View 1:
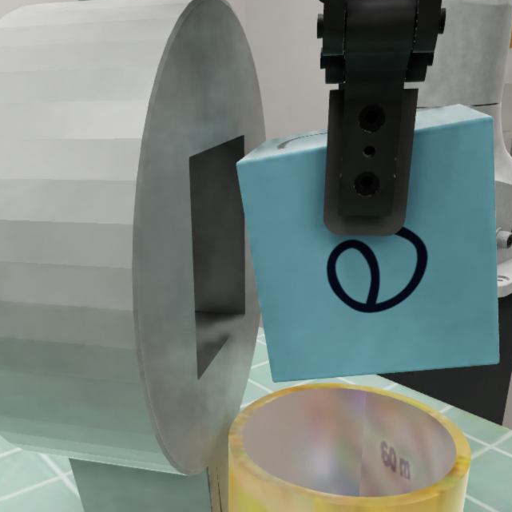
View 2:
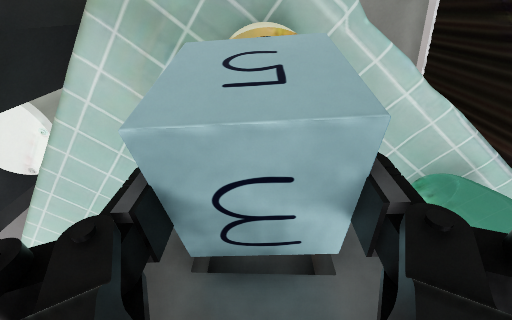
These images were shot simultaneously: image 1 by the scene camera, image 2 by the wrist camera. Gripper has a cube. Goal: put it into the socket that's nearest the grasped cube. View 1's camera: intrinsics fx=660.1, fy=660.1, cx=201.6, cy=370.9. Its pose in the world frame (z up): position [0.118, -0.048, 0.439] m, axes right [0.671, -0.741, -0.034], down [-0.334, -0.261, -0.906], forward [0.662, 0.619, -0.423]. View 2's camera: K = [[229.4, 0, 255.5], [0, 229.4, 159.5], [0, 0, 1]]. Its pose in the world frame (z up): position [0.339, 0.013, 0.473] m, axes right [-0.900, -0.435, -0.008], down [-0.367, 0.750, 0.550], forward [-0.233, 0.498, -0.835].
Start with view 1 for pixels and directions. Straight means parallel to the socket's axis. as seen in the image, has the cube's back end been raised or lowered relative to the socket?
it's been raised.
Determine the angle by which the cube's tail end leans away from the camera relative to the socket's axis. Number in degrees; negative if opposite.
2
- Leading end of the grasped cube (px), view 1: (268, 253)
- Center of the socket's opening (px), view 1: (222, 250)
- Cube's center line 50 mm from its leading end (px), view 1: (418, 232)
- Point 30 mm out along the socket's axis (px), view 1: (306, 254)
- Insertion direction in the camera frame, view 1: [-0.95, -0.10, 0.28]
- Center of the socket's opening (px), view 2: (262, 214)
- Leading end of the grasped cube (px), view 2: (262, 192)
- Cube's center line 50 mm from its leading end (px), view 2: (256, 113)
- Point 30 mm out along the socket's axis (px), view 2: (264, 173)
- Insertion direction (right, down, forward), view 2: [-0.01, 0.83, 0.55]
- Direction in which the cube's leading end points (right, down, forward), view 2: [0.07, 0.73, 0.68]
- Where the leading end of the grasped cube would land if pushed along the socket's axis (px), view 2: (261, 214)
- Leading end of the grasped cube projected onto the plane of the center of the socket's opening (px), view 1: (222, 251)
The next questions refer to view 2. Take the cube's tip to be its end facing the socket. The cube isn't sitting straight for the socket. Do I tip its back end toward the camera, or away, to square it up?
Away
